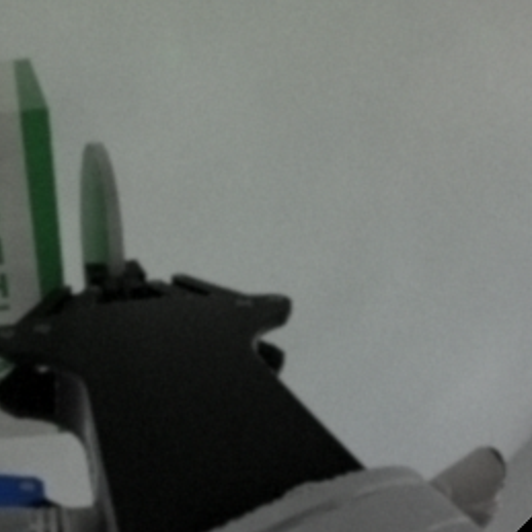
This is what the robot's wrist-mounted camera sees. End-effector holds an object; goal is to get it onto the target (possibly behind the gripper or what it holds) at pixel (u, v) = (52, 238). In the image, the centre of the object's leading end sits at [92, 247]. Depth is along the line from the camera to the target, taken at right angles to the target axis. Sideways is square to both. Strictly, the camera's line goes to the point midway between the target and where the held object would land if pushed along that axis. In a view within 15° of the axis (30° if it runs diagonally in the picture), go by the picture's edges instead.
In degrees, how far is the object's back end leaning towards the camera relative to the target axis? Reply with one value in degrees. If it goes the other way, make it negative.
0
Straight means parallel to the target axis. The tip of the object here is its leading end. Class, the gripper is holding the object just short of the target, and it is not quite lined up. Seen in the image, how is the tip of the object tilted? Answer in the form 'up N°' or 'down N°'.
up 4°
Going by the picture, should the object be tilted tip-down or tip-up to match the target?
tip-down
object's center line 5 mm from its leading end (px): [102, 246]
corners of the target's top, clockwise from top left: [29, 57], [48, 106], [78, 432], [54, 298]
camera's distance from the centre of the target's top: 24.9 cm
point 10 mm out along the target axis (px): [71, 236]
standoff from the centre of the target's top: 18 mm
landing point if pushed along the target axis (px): [55, 252]
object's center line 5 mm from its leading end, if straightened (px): [102, 245]
